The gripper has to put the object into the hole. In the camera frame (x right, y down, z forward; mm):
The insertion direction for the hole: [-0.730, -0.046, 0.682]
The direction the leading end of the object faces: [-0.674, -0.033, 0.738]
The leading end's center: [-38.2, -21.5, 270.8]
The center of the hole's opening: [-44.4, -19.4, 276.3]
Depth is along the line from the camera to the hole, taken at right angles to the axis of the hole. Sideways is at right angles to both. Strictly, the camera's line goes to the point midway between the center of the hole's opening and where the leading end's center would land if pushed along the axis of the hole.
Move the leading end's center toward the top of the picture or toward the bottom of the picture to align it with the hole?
Down
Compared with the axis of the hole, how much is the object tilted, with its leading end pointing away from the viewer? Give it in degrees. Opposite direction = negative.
4
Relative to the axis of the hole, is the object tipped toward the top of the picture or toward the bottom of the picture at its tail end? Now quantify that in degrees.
1 deg up
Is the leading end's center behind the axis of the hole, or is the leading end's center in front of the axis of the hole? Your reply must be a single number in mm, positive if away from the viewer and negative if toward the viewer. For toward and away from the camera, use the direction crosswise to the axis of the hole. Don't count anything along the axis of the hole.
0.4
